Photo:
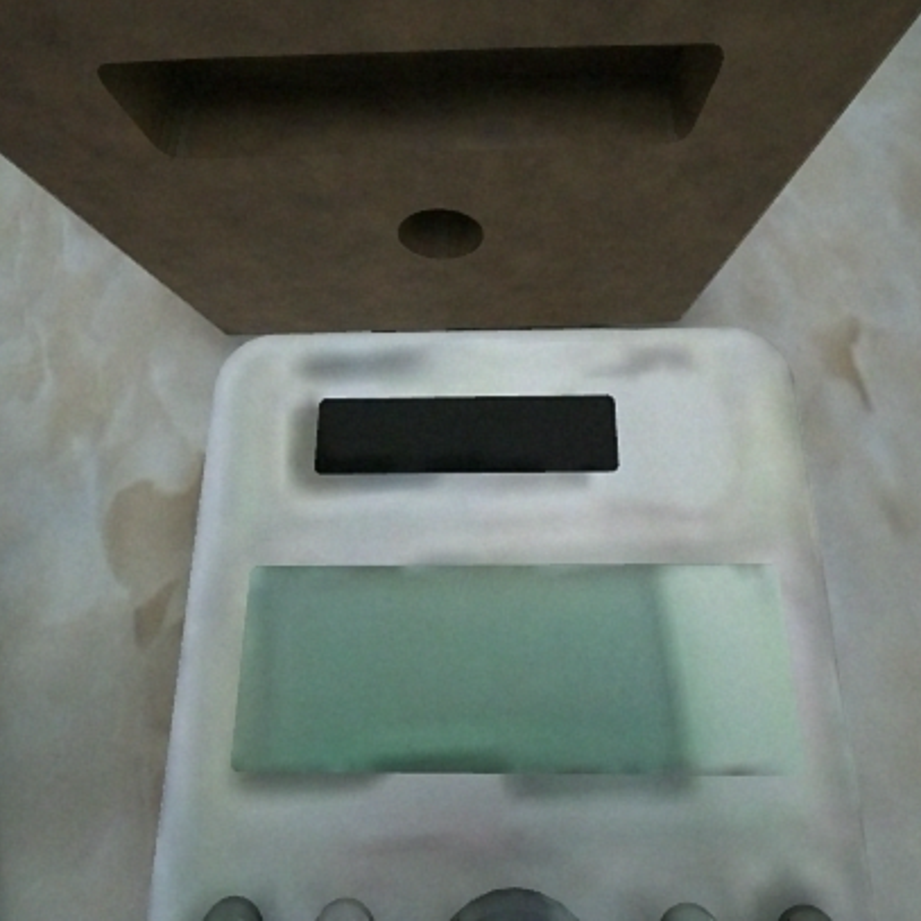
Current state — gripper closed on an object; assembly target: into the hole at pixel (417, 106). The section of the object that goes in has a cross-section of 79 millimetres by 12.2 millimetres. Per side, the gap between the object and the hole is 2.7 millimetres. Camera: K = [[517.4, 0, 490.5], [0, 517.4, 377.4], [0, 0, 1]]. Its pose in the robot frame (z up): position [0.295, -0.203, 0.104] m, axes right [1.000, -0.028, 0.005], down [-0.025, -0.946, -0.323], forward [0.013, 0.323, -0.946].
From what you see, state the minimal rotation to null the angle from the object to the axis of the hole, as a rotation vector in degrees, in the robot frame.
[-5, 0, 1]
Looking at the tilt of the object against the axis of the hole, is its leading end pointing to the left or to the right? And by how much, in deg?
1° right
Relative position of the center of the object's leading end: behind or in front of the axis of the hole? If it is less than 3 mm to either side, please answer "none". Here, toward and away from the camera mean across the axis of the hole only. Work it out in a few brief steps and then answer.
Leading end at (499, 339), hole at (417, 106)
Gap along the axis ≈ 32.0 mm
Pushed straight in, it lands at (493, 163)
Its miss has a component of 54.5 px away from the viewer
Scale that way ≈ 4.88 px/mm
Offset = 54.5 / 4.88 = 11.2 mm
Answer: behind
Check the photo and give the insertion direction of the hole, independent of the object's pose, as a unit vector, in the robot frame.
[0.00, 1.00, 0.00]
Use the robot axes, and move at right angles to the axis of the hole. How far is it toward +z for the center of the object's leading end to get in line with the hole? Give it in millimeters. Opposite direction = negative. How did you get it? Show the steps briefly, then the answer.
Move to the right ≈ -11.7 mm, along [1.00, 0.00, -0.05]
Move away from the viewer ≈ -11.2 mm, along [-0.05, 0.00, -1.00]
z: -11.7 × -0.05 + -11.2 × -1.0 = 11.8 mm
Answer: +11.8
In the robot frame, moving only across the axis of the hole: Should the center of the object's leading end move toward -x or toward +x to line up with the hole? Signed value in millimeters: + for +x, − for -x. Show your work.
Move to the right ≈ -11.7 mm, along [1.00, 0.00, -0.05]
Move away from the viewer ≈ -11.2 mm, along [-0.05, 0.00, -1.00]
x: -11.7 × 1.0 + -11.2 × -0.05 = -11.1 mm
Answer: -11.1
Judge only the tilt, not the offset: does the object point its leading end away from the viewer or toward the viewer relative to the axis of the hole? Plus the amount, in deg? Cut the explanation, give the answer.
5° toward
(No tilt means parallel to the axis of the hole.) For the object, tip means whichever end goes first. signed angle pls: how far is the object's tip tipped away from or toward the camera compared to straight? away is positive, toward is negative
-5°
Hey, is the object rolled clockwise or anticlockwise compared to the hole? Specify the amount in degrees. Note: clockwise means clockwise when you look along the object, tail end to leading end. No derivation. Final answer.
1° anticlockwise
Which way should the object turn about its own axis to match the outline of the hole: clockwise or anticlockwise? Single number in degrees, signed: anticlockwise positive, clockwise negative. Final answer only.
-1
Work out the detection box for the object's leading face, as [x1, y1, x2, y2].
[238, 321, 767, 354]
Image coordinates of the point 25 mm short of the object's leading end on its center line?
(501, 514)
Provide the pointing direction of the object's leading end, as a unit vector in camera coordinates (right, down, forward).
[-0.01, -0.97, 0.24]
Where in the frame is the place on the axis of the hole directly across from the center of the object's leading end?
(413, 304)
